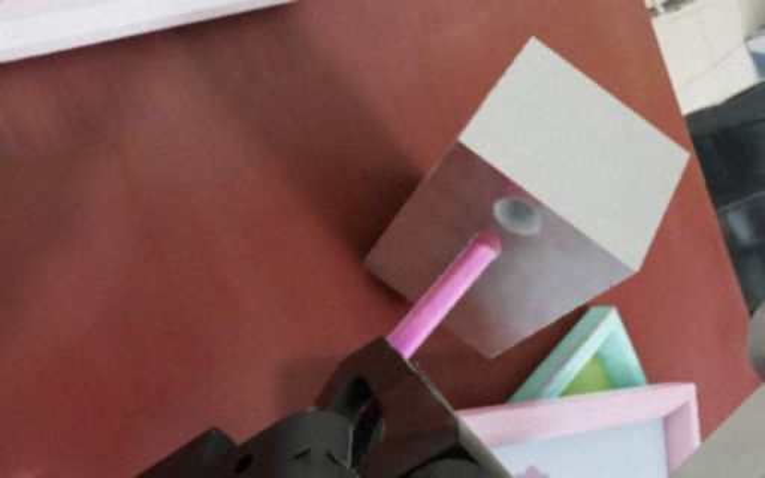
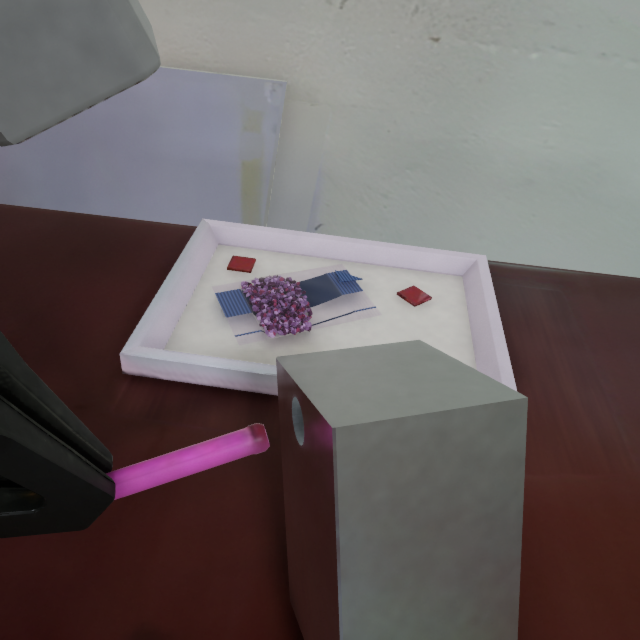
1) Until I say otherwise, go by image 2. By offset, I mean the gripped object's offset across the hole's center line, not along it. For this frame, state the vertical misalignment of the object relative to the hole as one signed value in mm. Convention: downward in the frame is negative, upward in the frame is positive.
-2 mm
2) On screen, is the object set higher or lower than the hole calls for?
lower
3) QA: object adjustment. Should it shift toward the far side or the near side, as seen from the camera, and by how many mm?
Near side, 3 mm
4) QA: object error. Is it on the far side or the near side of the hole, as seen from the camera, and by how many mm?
Far side, 3 mm
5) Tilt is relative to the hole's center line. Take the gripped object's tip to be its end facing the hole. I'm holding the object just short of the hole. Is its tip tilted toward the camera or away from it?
Toward the camera.
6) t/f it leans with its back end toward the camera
false
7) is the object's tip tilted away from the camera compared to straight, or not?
no
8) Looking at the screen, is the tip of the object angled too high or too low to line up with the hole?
Too high
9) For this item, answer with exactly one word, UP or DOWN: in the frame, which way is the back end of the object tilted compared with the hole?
DOWN
